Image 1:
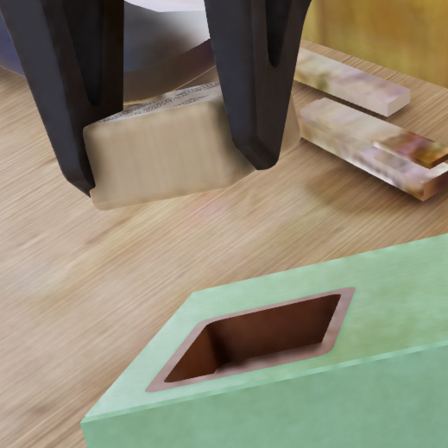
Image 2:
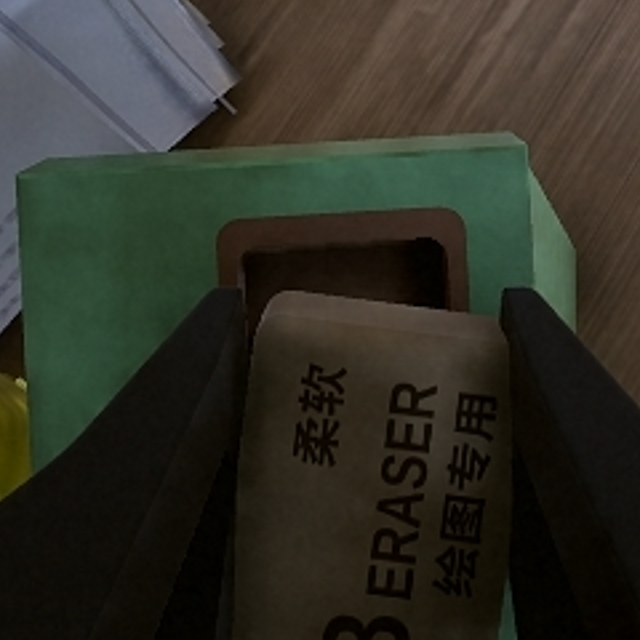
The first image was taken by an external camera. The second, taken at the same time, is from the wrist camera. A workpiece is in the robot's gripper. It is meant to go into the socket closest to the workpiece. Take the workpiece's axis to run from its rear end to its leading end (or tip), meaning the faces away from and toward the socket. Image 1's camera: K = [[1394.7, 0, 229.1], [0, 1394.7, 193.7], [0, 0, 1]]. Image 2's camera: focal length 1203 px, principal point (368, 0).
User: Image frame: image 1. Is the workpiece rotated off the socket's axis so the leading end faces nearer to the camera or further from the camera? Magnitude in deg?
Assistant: 2 degrees further
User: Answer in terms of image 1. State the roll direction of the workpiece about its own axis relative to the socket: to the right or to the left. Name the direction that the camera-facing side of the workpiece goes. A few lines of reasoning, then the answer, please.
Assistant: Across its leading end, its midline runs from (138, 188) to (272, 163)
Matched to the socket, that would run from (134, 191) to (275, 160)
So it's rolled about 10° to the left
Answer: left
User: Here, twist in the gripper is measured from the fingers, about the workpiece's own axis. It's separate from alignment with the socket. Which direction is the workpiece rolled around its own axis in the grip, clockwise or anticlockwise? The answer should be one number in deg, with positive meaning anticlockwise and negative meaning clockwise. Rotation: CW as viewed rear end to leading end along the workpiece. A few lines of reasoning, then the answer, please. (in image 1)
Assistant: Across its leading end, its midline runs from (138, 188) to (272, 163)
Square in the fingers, that would run from (135, 190) to (275, 161)
So it's rolled about 8° clockwise
Answer: -8
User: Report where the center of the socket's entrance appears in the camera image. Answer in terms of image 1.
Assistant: (258, 335)
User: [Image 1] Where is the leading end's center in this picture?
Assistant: (204, 176)
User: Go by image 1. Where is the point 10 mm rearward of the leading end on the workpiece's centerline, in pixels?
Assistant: (189, 118)
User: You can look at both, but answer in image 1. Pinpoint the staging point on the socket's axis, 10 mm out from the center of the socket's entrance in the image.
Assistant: (242, 279)
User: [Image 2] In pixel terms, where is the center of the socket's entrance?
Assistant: (350, 405)
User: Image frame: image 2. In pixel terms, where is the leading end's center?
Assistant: (369, 496)
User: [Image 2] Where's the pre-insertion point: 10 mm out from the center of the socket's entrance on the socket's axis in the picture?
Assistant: (351, 434)
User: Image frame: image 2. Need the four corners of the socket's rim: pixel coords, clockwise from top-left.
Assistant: (236, 249), (446, 236), (464, 561), (254, 575)
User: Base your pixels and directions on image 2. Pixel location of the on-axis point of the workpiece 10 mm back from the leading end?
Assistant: (368, 538)
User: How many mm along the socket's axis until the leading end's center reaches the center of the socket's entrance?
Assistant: 28.5 mm
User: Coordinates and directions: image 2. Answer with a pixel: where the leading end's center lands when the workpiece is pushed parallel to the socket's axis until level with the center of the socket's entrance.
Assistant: (364, 402)
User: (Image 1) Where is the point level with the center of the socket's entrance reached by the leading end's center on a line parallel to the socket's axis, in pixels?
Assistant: (248, 337)
